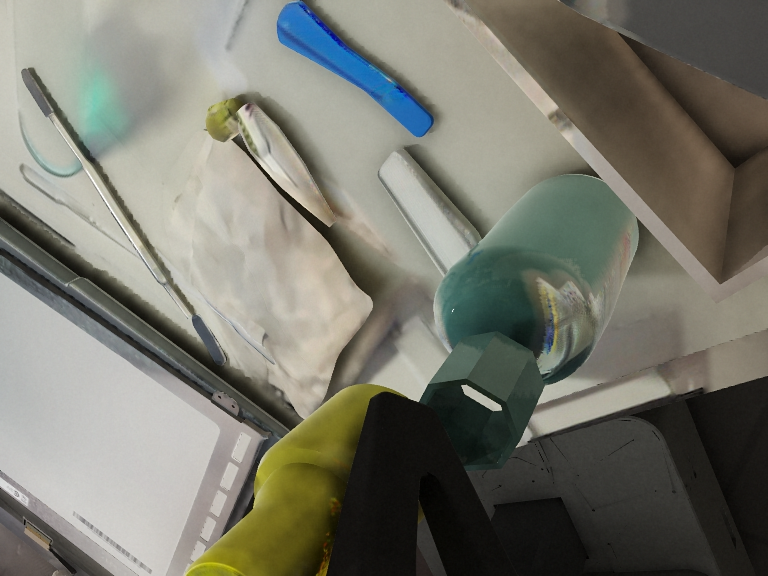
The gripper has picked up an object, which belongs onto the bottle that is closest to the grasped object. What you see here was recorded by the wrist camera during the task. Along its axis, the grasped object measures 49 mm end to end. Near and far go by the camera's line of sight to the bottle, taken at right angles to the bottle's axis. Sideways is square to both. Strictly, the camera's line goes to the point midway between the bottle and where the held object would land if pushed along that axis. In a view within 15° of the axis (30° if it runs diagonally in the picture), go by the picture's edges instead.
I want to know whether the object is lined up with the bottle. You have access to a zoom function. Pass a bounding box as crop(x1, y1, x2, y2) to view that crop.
crop(230, 136, 670, 576)
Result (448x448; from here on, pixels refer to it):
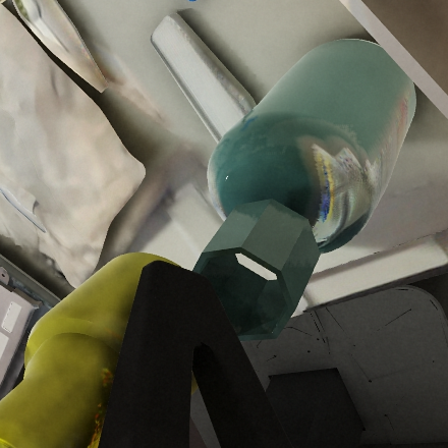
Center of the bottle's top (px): (239, 295)
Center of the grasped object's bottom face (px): (158, 316)
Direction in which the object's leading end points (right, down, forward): [0.48, -0.29, 0.83]
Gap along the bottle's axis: 12.9 mm
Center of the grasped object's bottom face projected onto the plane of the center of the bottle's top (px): (183, 281)
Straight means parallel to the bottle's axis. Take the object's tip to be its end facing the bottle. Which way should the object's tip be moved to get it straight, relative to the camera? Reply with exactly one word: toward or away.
toward
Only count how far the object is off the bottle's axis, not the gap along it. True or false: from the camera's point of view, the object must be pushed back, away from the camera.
False
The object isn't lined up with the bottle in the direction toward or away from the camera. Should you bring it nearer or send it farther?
Nearer
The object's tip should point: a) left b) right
a
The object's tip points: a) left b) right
b
